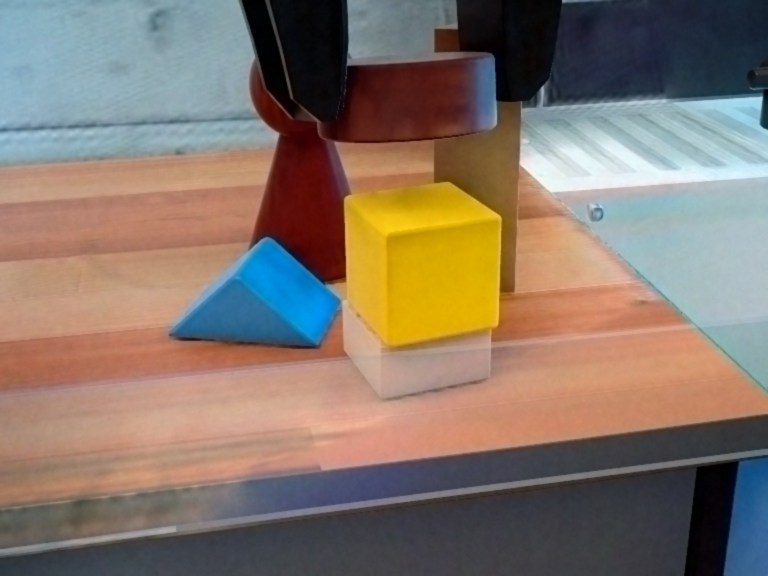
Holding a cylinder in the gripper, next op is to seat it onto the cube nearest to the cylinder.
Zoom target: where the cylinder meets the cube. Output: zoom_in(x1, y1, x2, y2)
zoom_in(250, 0, 620, 370)
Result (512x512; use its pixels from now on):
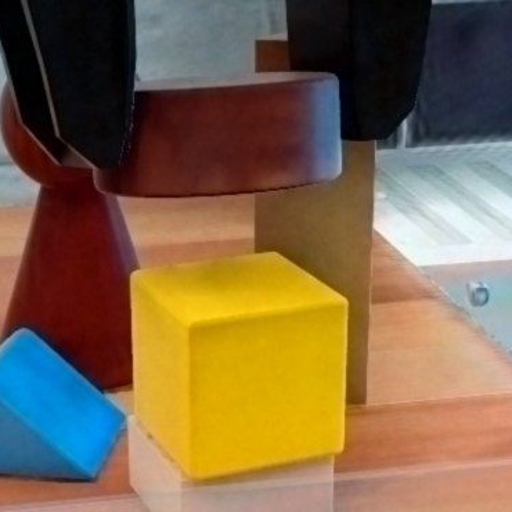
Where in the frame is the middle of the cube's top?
(235, 283)
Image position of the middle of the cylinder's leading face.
(217, 182)
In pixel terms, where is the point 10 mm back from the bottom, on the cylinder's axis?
(214, 121)
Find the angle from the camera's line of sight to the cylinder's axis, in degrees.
84
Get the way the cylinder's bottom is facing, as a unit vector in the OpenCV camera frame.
[0.06, 0.97, 0.25]
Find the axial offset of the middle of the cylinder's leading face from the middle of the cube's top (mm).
16.3
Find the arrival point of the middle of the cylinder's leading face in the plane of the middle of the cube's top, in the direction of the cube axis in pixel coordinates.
(218, 276)
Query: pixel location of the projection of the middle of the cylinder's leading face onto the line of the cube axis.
(235, 188)
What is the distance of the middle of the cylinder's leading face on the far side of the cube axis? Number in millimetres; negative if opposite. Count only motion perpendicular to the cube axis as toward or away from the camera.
3.7
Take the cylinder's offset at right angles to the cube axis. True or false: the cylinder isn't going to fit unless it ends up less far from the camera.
True
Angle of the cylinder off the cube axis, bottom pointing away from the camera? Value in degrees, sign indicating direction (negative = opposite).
-9
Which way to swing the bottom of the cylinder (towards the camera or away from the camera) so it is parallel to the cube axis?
Away
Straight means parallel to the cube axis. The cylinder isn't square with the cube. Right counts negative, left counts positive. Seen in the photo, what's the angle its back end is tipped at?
3°
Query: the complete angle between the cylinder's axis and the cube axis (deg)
9
